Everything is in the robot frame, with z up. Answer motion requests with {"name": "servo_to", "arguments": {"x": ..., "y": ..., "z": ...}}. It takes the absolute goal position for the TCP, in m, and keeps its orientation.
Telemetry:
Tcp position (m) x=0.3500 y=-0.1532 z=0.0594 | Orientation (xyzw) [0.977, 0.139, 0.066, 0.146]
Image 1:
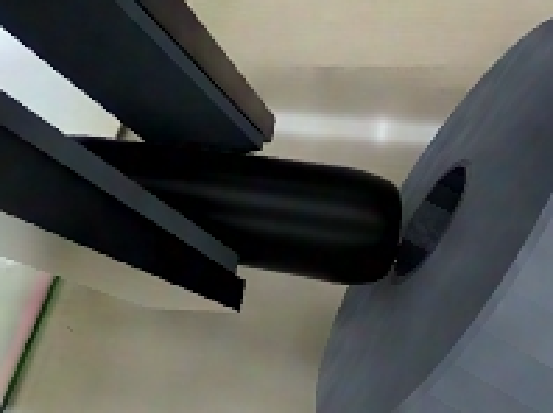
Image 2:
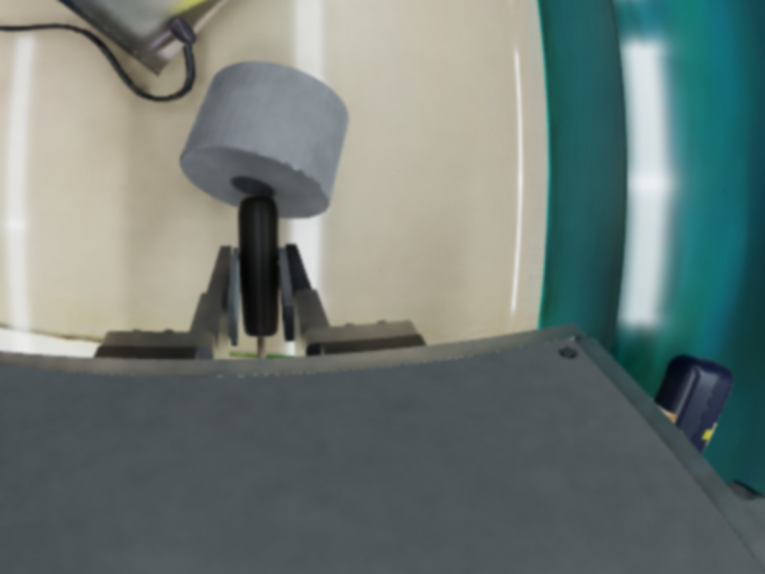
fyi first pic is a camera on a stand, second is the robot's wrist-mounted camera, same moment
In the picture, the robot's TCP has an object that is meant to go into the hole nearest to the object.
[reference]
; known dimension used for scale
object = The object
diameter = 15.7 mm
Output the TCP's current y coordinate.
-0.1532
